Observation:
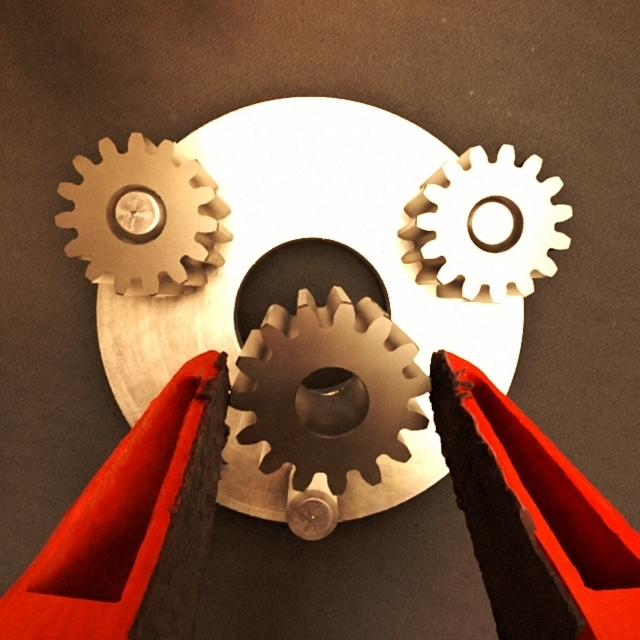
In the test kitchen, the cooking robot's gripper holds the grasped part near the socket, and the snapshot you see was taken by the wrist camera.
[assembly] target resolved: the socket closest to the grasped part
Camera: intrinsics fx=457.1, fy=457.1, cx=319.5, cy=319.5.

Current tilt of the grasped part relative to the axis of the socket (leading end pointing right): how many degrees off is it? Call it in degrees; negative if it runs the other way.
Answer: -0.4

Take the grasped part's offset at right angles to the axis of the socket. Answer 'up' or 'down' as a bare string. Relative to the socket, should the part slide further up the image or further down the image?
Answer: up

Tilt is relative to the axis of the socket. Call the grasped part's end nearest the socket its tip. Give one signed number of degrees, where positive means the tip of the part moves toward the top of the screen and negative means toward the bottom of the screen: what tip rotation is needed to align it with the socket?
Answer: -7.5

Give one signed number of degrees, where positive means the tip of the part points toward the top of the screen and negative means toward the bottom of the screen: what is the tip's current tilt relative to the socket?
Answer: 7.5

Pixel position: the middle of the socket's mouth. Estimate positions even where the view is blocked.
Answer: (312, 316)

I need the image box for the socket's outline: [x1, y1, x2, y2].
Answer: [234, 237, 391, 393]

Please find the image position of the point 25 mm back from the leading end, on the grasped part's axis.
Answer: (331, 402)

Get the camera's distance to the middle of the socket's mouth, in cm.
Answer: 14.7 cm

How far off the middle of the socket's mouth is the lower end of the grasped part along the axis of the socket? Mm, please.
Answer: Hard to tell from nearly end-on: about 23 to 38 mm. A side view would settle it.

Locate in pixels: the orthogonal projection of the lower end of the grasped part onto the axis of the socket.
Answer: (314, 322)

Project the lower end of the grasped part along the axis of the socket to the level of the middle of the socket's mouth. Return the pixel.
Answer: (321, 352)
